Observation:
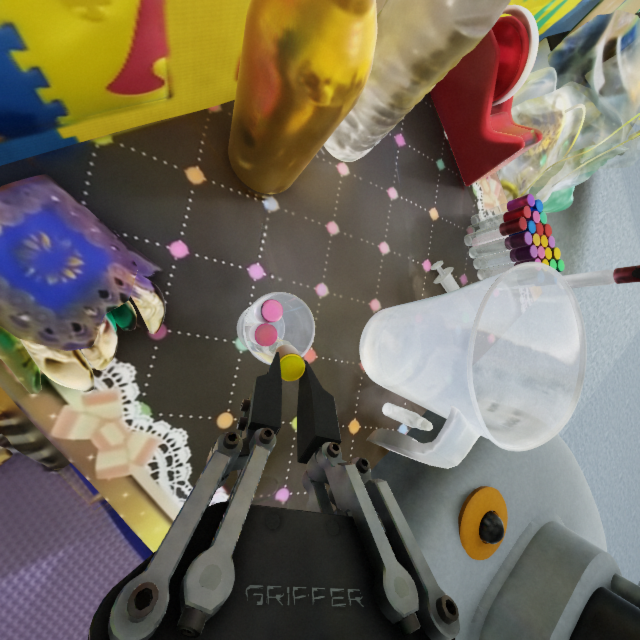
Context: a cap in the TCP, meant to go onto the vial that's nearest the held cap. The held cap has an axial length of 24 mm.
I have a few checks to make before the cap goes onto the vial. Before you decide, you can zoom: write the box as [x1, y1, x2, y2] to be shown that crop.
[240, 300, 340, 400]
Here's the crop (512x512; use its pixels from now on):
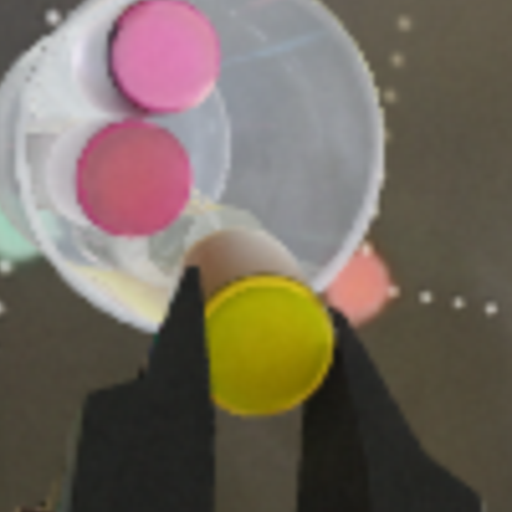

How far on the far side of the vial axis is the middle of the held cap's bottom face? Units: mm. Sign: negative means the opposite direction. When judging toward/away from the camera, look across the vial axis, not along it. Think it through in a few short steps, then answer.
Leading end at x=235, y=291, vial at x=227, y=250
Gap along the axis ≈ 22.1 mm
Pushed straight on, it lands at x=188, y=276
Its miss has a component of 29.8 px nearer to the camera
Scale that way ≈ 6.74 px/mm
Offset = 29.8 / 6.74 = 4.4 mm
So: -4.4

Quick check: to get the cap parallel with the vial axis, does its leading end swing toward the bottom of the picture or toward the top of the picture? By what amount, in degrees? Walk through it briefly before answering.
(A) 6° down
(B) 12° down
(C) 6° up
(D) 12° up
Leading end at x=235, y=291
20 mm back along its center line: x=258, y=338
If it were straight, that would be at x=288, y=308
The difference has a component of 36.6 px toward the bottom of the picture
At about 8.84 px/mm, that's 36.6 / 8.84 = 4.1 mm
Its tail end leans asin(4.1 / 20) = 12° that way, so its leading end points toward the top of the picture
So: B

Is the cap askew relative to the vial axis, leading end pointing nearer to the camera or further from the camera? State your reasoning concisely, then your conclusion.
Leading end at x=235, y=291
20 mm back along its center line: x=258, y=338
If it were straight, that would be at x=288, y=308
The difference has a component of 18.4 px nearer to the camera
At about 8.18 px/mm, that's 18.4 / 8.18 = 2.2 mm
Its tail end leans asin(2.2 / 20) = 6° that way, so its leading end points further from the camera
So: further
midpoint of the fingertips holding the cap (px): x=254, y=295
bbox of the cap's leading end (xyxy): [169, 227, 300, 355]
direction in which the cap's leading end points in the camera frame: [-0.25, -0.14, 0.96]
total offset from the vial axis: 6.7 mm
